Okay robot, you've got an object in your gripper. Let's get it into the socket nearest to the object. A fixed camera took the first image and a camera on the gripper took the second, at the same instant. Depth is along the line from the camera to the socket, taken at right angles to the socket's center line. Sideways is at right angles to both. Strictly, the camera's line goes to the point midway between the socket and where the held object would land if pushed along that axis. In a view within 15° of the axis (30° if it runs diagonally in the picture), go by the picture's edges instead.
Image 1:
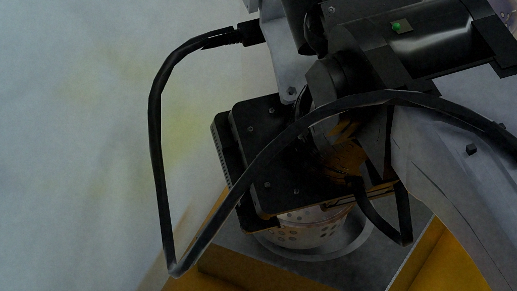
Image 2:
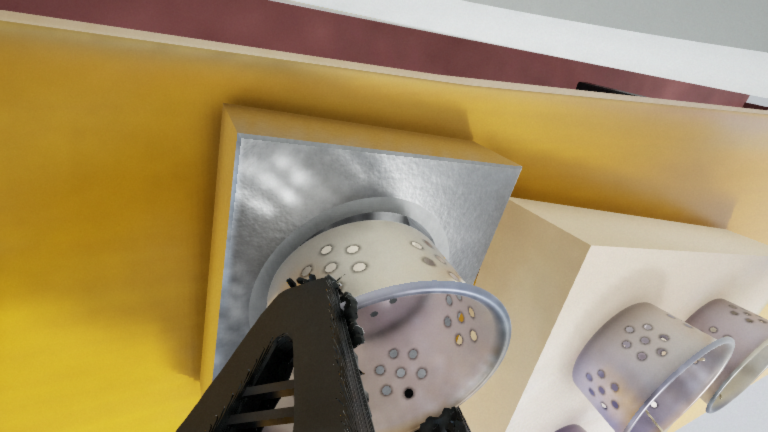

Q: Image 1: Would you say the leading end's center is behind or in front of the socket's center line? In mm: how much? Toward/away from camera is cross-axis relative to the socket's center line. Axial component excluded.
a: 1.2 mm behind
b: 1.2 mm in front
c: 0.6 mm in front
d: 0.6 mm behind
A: b
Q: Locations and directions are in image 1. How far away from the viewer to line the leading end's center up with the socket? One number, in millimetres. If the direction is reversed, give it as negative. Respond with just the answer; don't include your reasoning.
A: 1.2
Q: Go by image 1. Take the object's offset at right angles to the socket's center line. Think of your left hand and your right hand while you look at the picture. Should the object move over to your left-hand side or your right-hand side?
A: It should move over to the right-hand side.
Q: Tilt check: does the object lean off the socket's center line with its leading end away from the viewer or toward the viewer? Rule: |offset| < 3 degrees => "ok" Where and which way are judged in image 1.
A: Away
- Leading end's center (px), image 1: (297, 210)
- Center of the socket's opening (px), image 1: (311, 214)
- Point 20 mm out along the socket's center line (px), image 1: (311, 191)
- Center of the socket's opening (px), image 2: (359, 293)
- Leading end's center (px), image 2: (357, 287)
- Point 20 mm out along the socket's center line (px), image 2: (383, 331)
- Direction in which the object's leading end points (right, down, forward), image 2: [-0.30, -0.58, 0.76]
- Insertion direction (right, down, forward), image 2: [-0.44, -0.47, 0.77]
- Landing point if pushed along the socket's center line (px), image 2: (351, 278)
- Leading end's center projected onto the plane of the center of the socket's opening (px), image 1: (297, 216)
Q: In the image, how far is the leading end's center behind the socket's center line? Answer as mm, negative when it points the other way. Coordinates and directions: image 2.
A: -8.7
